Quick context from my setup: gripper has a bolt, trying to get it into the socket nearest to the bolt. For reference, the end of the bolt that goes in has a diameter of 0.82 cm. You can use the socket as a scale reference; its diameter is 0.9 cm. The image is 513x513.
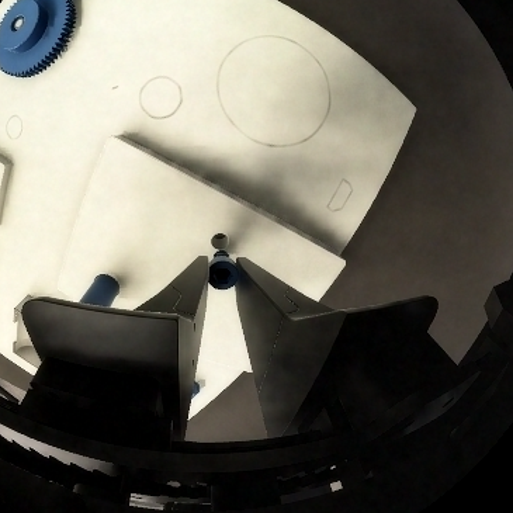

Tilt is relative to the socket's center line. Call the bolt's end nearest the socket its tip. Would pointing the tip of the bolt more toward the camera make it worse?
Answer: No
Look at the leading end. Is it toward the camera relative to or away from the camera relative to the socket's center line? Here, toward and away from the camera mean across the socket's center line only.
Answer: away
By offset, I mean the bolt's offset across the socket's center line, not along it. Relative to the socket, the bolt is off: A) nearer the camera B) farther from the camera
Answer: B
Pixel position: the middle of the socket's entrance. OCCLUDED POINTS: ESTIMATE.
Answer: [220, 241]
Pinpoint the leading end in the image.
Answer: [221, 257]
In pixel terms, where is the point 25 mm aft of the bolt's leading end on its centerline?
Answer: [222, 273]
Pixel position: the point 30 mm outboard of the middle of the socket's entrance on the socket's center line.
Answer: [222, 270]
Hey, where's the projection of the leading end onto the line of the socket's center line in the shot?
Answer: [220, 245]
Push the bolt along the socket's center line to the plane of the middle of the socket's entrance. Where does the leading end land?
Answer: [220, 253]
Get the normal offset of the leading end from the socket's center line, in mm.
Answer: 6.6 mm
